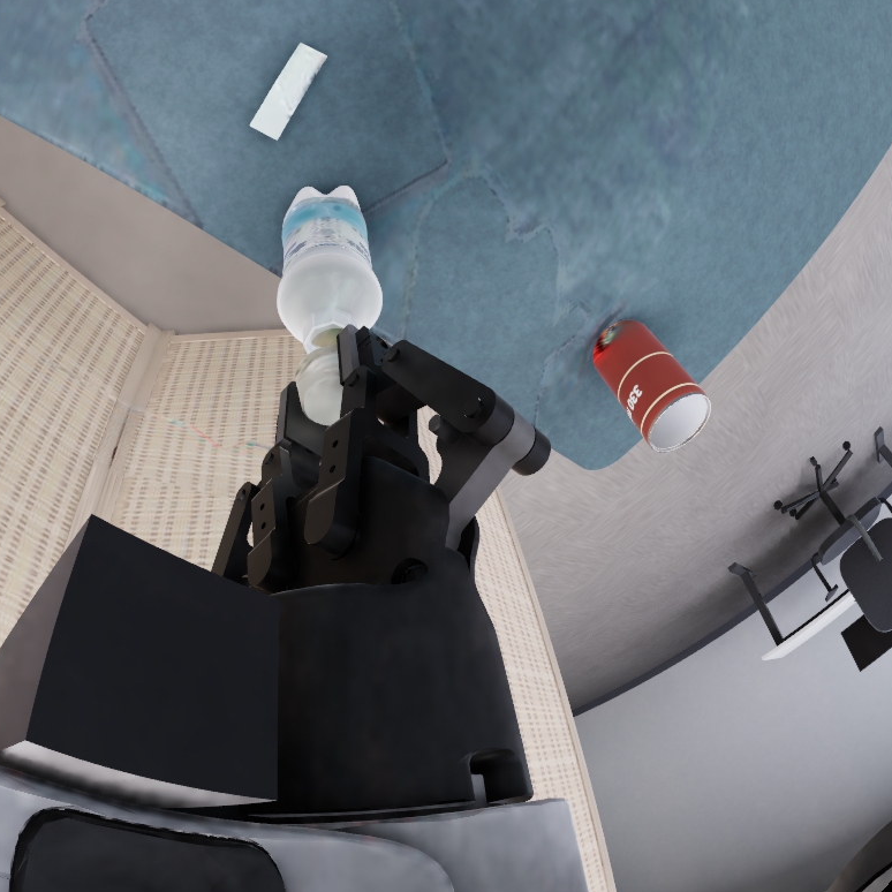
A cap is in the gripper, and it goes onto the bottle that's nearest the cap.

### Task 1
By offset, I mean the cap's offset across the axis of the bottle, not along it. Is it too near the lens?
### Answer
Yes
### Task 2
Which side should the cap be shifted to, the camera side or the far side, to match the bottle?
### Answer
The far side, 2.2 mm.
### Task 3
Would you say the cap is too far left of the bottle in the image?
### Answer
Yes
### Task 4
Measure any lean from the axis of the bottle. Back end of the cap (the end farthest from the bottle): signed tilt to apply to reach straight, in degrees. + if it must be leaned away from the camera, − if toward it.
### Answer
-6.5°
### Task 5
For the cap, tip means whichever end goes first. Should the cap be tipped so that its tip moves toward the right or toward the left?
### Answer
Its tip should move toward the right.
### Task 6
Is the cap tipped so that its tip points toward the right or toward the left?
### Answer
Its tip points toward the left.
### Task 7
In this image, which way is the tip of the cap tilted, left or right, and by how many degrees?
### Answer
Left, 6.1 degrees
